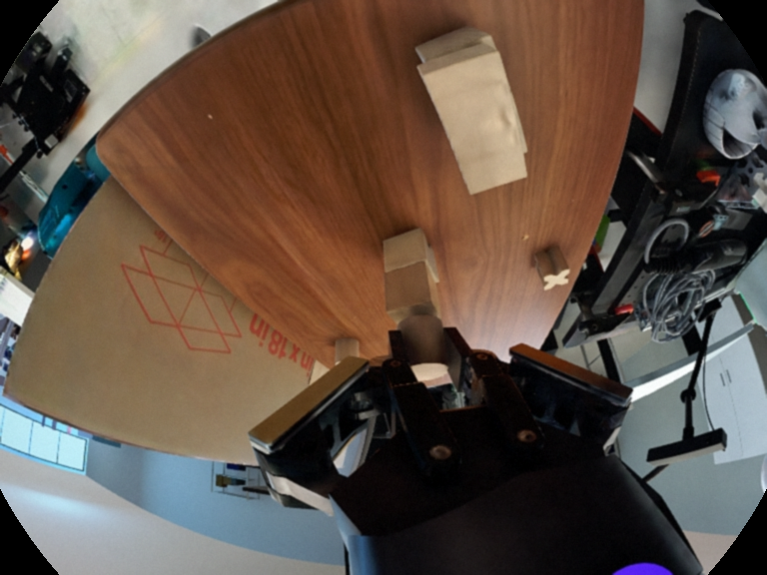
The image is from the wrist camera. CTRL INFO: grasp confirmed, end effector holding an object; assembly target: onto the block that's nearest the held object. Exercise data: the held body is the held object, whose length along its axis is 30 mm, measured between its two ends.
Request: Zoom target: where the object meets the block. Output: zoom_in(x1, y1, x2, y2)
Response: zoom_in(350, 250, 490, 390)
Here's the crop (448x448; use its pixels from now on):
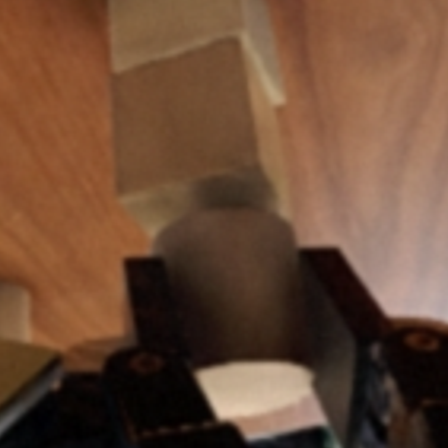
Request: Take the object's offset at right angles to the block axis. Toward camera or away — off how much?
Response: 3 mm toward the camera.
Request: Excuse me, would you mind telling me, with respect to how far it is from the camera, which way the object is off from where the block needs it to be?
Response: Too near the camera
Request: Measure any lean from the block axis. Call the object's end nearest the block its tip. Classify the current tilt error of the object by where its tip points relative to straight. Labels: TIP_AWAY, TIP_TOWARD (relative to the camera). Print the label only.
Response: TIP_AWAY
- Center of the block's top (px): (209, 214)
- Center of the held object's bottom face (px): (222, 244)
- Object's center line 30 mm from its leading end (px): (240, 391)
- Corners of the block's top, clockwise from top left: (113, 199), (260, 162), (296, 227), (166, 258)
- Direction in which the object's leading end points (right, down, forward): [-0.05, -0.80, 0.60]
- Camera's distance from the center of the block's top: 18.9 cm
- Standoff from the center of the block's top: 8 mm
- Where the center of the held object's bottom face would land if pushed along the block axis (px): (218, 207)
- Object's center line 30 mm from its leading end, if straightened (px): (239, 394)
